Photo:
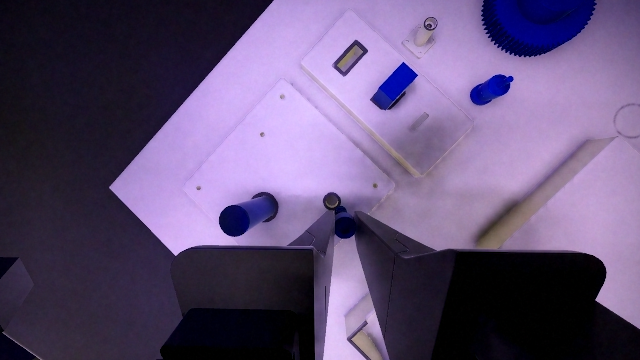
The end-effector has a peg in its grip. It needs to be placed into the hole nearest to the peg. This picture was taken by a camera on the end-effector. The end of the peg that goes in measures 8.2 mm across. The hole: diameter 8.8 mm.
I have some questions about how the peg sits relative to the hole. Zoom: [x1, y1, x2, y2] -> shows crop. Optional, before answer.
[300, 150, 400, 250]
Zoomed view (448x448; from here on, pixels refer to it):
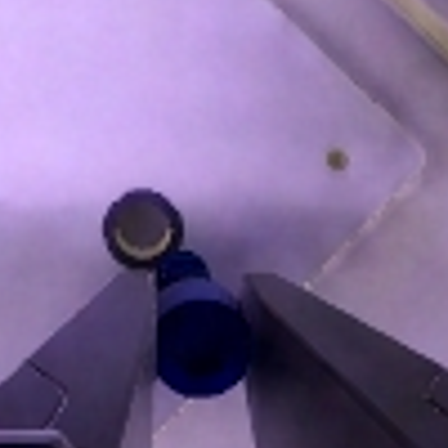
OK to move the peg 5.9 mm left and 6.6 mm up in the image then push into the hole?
No. Tilt the peg's rear end 2.1 deg left and 7.9 deg up in the image, pivoting on its leading end. Then make that move, and slide it straight in.
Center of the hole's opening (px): [142, 230]
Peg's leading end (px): [181, 274]
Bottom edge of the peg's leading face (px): [181, 300]
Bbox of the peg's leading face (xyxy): [154, 249, 208, 300]
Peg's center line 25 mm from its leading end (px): [198, 338]
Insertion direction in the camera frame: [0.06, -0.02, 1.00]
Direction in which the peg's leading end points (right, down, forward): [0.02, -0.15, 0.99]
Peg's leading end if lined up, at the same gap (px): [142, 231]
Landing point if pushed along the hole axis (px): [181, 273]
